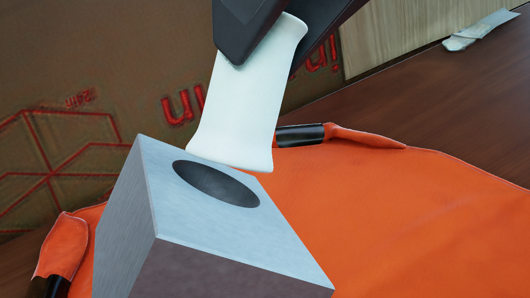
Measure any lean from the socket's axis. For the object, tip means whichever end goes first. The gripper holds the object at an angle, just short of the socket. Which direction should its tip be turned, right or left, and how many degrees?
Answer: Left, 12 degrees

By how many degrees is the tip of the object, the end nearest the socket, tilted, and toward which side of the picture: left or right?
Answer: 12° to the right

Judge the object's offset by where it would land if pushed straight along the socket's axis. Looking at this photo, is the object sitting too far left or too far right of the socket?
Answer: It's sitting too far right.

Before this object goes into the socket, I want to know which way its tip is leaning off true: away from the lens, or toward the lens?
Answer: Toward the lens
